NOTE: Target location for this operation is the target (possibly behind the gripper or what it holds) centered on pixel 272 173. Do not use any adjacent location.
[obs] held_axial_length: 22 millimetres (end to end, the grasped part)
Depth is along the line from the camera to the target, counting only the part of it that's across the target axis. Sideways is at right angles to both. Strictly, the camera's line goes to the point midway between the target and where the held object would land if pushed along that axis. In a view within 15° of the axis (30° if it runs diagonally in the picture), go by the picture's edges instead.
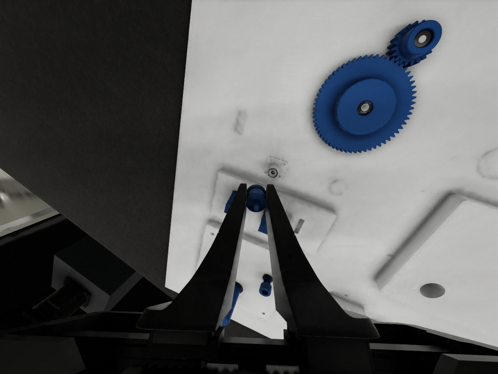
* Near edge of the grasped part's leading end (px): (260, 185)
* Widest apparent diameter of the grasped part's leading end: 21 px
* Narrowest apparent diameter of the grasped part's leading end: 19 px
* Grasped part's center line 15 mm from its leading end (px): (256, 203)
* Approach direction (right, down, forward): [0.27, -0.37, 0.89]
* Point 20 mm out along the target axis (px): (268, 181)
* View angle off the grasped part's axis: 22°
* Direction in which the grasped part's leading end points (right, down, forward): [0.03, -0.35, 0.94]
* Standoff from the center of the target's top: 32.6 mm
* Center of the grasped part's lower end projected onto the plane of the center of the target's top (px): (265, 178)
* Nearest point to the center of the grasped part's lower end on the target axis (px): (265, 187)
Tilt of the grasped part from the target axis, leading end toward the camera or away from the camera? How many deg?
8° away
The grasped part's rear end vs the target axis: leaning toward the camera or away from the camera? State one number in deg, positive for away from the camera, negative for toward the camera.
-8
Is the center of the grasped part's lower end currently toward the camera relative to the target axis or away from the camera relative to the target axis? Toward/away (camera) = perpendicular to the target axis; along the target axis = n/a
Away
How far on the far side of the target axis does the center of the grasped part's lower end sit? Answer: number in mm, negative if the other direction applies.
7.6
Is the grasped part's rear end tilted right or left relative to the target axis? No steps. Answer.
Right
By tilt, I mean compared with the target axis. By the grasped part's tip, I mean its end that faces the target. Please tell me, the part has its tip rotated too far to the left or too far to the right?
Too far to the left.
